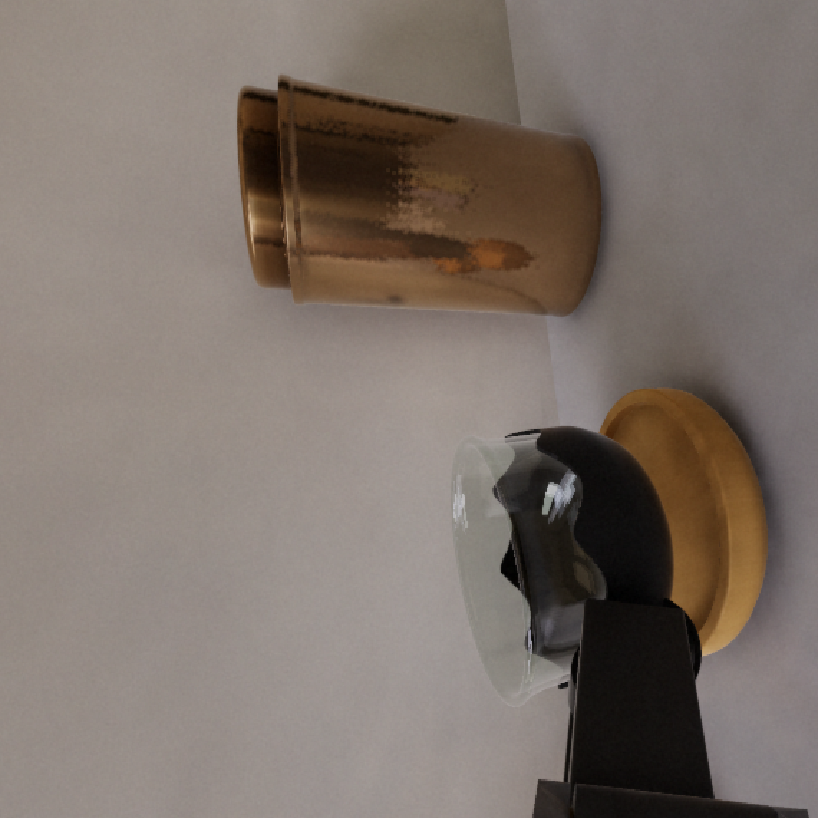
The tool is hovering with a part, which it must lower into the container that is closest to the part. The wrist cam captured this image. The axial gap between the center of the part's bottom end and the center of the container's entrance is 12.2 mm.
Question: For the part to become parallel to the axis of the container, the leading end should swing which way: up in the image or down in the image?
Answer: down
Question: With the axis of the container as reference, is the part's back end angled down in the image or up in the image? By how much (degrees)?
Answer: down, 4°
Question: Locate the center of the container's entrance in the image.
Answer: x=644, y=521
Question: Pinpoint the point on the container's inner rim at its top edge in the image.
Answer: x=626, y=405
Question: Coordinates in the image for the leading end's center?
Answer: x=627, y=533
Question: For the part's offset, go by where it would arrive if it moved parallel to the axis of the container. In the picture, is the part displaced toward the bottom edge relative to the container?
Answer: Yes
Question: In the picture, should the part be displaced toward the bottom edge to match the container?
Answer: No
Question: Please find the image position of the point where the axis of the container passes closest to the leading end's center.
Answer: x=613, y=525
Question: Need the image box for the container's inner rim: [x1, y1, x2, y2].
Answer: [593, 403, 718, 647]
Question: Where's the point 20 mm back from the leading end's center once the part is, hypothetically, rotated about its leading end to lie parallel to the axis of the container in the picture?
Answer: x=570, y=542
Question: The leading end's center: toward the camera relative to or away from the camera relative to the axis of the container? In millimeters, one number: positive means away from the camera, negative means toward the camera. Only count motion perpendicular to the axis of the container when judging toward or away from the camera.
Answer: -9.3
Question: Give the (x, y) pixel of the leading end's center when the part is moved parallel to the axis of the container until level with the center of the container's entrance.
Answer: x=659, y=529
